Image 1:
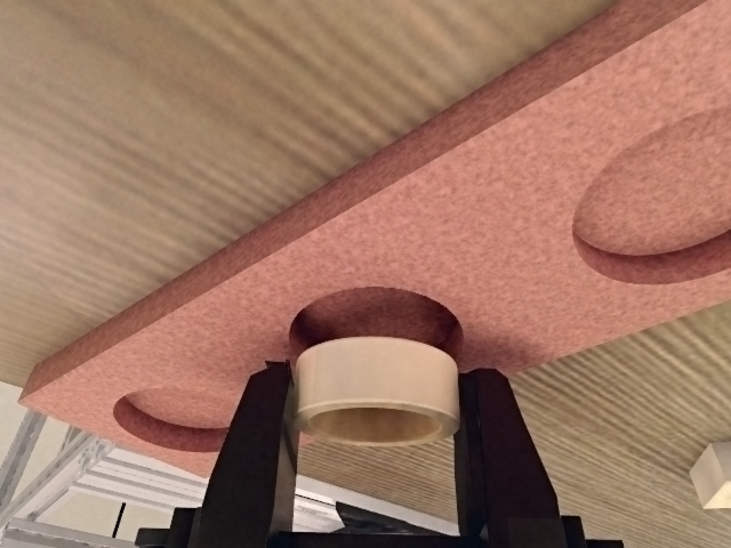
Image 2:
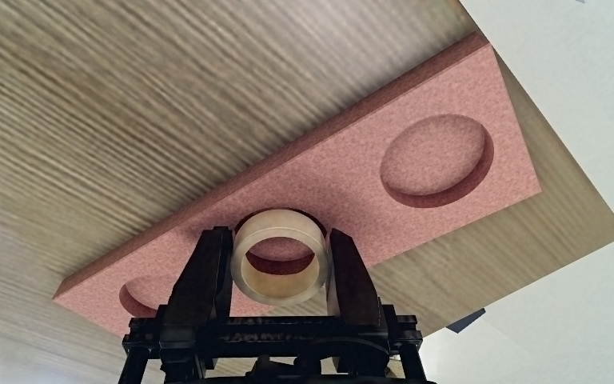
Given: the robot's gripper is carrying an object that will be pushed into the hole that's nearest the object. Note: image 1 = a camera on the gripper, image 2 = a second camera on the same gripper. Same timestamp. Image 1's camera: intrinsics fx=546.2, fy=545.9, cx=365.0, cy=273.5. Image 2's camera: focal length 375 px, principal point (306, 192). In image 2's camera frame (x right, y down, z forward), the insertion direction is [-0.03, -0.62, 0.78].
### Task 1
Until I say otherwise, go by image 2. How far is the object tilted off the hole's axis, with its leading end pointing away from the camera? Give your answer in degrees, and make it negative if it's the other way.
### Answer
11
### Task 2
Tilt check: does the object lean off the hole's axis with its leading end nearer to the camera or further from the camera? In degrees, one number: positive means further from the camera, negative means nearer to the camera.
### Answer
11
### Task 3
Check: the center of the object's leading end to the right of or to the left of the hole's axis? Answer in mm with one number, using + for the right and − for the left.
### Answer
-0.2
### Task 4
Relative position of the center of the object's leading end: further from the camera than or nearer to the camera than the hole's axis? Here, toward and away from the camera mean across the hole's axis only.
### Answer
Nearer
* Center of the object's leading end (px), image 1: (376, 367)
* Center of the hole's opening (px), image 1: (376, 343)
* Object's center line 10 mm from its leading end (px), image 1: (375, 406)
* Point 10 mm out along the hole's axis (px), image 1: (376, 377)
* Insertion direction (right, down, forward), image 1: [0.01, -0.75, 0.66]
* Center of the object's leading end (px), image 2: (280, 248)
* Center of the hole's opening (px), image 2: (280, 243)
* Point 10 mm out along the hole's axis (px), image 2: (280, 260)
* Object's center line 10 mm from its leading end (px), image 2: (280, 262)
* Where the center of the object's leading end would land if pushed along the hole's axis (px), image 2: (280, 239)
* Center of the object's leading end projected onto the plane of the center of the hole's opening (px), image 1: (376, 349)
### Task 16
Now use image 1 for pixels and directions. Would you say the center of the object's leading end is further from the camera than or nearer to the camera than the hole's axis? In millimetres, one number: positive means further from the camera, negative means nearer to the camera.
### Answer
2.8
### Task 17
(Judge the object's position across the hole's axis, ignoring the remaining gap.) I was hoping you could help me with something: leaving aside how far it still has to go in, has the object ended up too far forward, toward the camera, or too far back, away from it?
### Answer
back
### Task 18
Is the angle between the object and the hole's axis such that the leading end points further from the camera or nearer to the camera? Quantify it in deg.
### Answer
Nearer, 11 degrees
